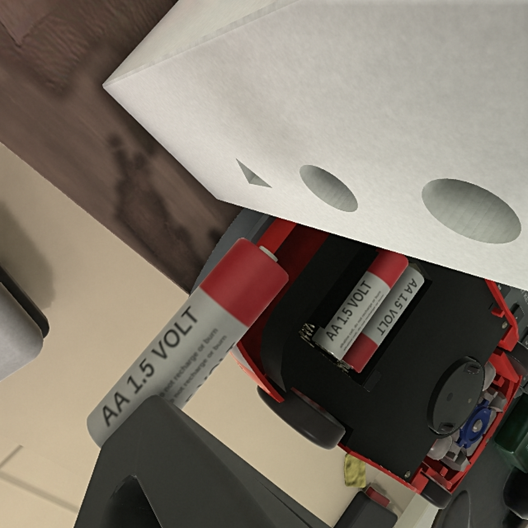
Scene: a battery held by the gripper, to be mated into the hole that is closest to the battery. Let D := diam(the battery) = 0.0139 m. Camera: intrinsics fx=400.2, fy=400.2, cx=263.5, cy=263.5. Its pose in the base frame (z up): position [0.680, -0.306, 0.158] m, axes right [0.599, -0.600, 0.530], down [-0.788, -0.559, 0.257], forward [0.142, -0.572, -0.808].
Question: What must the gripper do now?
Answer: Swing the battery's back end 3° right and 3° towards the camera, pivoting on its leading end. Shift the battery 1.9 mm right. Then push it straight in.
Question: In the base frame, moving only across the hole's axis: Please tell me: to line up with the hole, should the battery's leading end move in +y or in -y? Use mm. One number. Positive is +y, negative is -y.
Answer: -1.7
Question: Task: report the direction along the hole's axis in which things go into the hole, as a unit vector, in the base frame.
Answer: [1.00, 0.00, 0.00]
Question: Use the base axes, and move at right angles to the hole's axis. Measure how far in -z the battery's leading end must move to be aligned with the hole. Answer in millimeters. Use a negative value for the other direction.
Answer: -0.8
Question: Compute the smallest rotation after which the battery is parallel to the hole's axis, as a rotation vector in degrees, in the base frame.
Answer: [0, 4, 1]
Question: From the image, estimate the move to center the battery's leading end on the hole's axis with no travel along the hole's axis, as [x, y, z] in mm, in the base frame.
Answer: [0.0, -1.7, 0.8]
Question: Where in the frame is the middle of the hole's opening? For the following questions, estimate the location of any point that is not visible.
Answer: [328, 189]
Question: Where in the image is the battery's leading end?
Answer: [269, 252]
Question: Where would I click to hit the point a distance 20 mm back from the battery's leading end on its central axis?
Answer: [209, 324]
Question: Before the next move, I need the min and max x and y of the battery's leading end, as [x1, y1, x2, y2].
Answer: [245, 232, 292, 272]
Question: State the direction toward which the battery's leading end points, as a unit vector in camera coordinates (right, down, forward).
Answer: [0.64, -0.76, 0.09]
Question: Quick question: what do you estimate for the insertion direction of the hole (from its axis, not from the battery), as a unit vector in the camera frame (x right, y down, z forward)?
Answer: [0.60, -0.79, 0.14]
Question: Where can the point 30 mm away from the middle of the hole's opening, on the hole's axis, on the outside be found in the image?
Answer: [247, 296]
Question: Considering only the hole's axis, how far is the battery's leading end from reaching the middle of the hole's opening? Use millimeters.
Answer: 19.7 mm
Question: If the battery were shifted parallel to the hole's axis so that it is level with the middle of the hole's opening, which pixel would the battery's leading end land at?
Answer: [321, 183]
